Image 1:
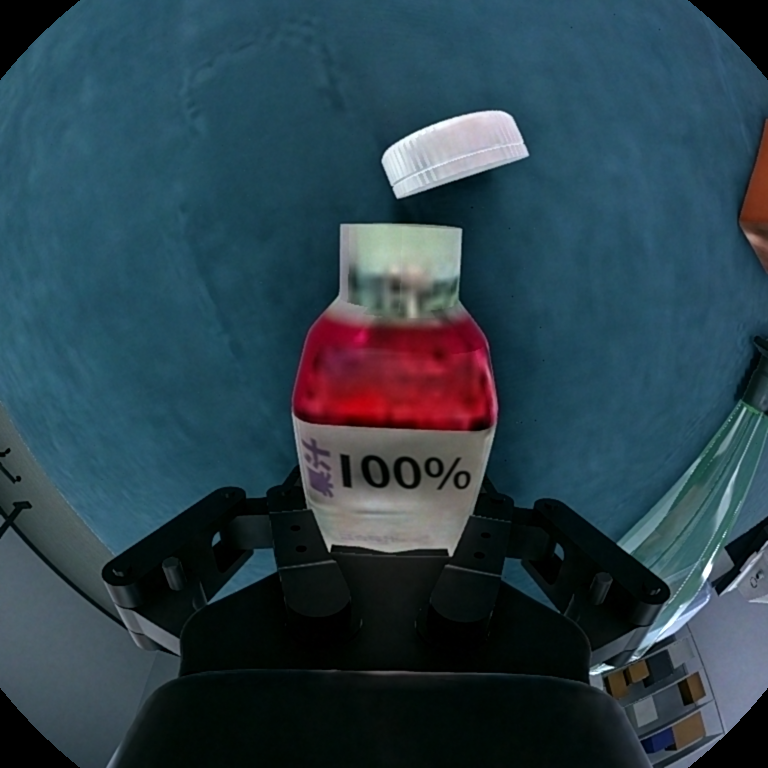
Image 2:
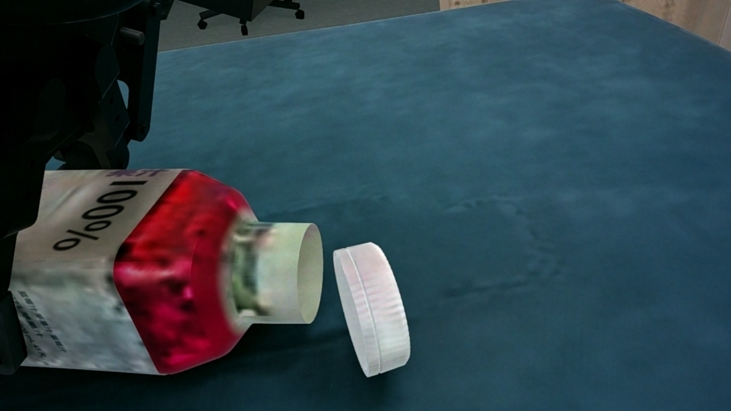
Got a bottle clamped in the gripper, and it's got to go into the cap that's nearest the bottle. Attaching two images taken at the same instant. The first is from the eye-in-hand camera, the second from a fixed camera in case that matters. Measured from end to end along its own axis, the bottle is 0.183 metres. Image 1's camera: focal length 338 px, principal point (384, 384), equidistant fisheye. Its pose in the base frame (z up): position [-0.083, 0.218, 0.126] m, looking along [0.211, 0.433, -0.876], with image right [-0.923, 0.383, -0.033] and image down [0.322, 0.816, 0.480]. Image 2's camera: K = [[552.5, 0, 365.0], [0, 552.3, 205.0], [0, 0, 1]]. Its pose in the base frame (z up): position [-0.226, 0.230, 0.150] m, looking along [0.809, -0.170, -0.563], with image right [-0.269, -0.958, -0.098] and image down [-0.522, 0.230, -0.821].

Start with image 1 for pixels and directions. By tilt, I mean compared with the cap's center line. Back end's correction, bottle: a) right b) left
a
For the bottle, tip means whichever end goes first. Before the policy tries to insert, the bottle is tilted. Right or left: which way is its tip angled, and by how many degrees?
Right, 24 degrees
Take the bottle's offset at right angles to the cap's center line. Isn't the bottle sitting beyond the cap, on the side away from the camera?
No
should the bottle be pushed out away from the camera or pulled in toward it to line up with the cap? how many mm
pushed out away from the camera, 3.6 mm
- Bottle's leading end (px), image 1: (401, 223)
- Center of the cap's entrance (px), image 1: (462, 174)
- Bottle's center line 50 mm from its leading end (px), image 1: (395, 382)
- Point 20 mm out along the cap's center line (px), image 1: (485, 239)
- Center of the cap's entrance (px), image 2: (350, 312)
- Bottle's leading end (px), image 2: (312, 272)
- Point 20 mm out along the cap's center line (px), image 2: (286, 330)
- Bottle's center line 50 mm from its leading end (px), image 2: (174, 270)
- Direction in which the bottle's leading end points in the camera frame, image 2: [0.98, 0.00, -0.18]
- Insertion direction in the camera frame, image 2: [0.96, -0.23, 0.17]
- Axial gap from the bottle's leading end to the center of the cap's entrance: 7.6 mm
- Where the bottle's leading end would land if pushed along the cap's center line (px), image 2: (334, 267)
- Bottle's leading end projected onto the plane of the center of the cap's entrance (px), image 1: (390, 199)
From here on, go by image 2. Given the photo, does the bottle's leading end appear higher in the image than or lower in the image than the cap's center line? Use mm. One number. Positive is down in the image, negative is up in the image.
-15.3
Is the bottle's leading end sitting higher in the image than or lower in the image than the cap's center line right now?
Higher
